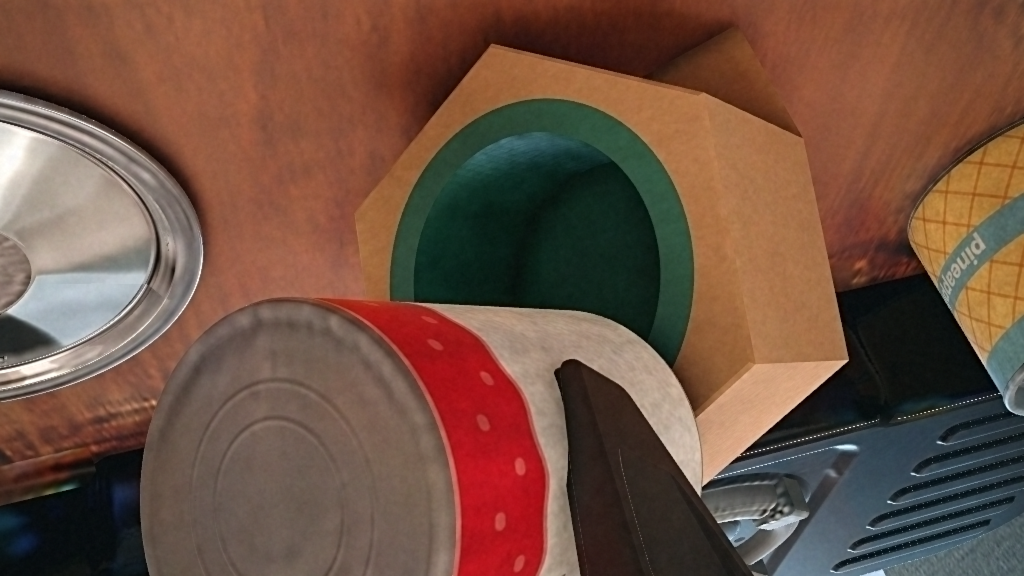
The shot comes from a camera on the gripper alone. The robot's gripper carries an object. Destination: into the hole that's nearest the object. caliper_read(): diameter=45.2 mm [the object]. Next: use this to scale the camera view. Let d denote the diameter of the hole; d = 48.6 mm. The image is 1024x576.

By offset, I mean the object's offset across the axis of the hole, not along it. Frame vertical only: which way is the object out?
Toward the bottom
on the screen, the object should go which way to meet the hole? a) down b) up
b
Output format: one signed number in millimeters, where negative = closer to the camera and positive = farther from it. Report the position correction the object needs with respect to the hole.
11
